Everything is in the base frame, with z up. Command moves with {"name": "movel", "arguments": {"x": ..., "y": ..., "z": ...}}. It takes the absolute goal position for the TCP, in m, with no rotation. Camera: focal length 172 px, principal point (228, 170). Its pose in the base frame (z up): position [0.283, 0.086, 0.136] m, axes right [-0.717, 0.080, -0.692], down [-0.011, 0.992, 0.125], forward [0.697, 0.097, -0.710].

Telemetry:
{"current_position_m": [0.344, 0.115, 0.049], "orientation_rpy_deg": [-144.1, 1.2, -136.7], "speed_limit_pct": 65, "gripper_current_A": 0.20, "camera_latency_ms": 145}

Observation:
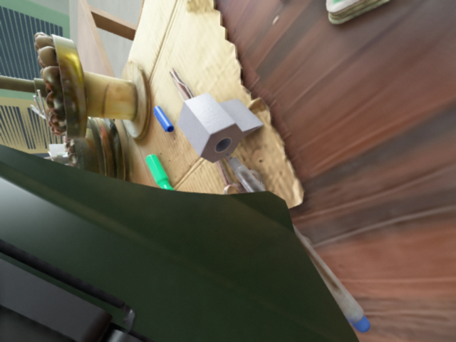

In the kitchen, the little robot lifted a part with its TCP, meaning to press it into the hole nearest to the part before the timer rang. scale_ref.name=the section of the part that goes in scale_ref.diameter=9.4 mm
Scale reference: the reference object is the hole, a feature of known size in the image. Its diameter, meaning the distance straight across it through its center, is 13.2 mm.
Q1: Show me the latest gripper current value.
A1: 0.20 A
